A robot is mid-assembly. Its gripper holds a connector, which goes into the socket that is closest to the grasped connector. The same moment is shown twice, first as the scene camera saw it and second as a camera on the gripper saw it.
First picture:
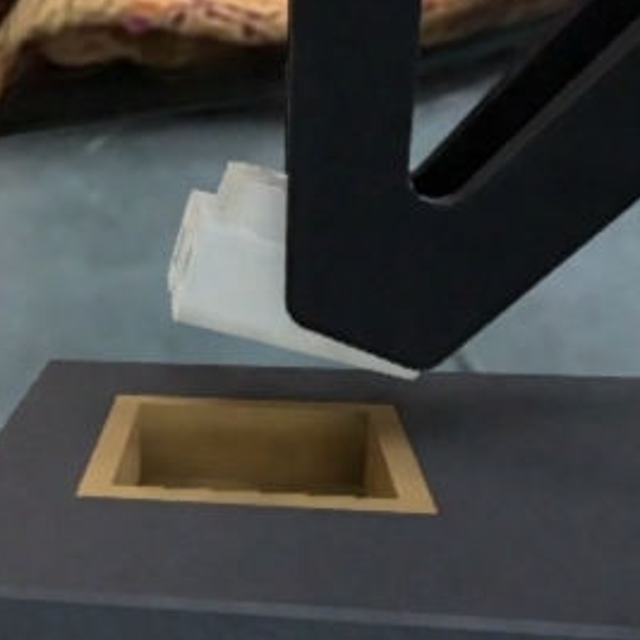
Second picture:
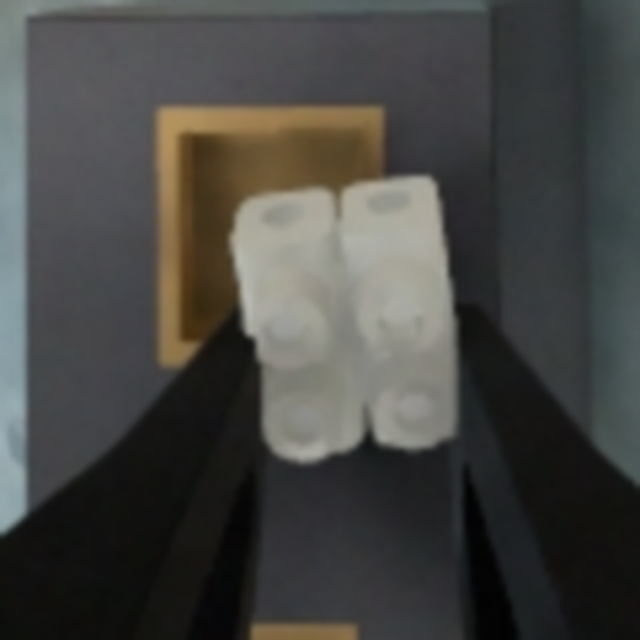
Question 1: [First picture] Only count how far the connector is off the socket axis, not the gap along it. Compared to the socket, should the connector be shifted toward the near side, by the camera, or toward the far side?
Toward the near side, 10.1 mm.

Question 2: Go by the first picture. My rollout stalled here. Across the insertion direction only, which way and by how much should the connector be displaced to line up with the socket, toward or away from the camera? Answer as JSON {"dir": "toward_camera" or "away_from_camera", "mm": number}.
{"dir": "toward_camera", "mm": 10.1}

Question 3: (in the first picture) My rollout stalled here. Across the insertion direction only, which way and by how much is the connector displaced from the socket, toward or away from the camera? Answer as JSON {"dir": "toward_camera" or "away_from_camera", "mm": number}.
{"dir": "away_from_camera", "mm": 10.1}

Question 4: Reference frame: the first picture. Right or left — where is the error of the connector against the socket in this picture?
Right

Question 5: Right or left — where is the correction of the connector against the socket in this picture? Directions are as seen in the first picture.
Left

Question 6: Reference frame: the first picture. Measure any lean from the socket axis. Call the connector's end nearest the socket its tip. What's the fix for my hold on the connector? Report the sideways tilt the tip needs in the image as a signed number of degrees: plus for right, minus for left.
15°
